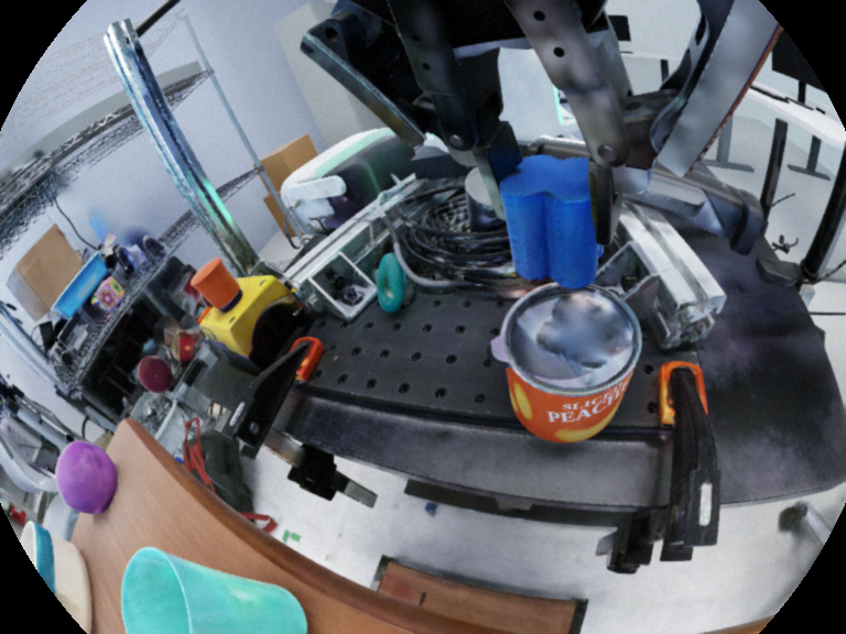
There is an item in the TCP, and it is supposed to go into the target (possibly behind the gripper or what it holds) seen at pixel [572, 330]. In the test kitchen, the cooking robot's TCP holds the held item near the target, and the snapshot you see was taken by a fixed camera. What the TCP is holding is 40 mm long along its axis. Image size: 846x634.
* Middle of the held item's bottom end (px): (559, 256)
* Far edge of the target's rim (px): (573, 285)
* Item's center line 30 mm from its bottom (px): (556, 196)
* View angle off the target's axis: 39 degrees
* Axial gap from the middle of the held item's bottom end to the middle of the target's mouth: 22.6 mm
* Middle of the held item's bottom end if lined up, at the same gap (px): (574, 293)
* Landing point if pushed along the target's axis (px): (560, 292)
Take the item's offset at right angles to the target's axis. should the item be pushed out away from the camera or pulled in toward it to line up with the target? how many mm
pulled in toward the camera, 23.0 mm
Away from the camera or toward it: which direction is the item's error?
Away from the camera.
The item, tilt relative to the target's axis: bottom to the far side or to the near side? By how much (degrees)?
Far side, 2 degrees
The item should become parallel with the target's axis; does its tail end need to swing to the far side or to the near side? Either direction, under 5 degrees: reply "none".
none
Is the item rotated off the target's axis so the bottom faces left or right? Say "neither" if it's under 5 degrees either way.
neither
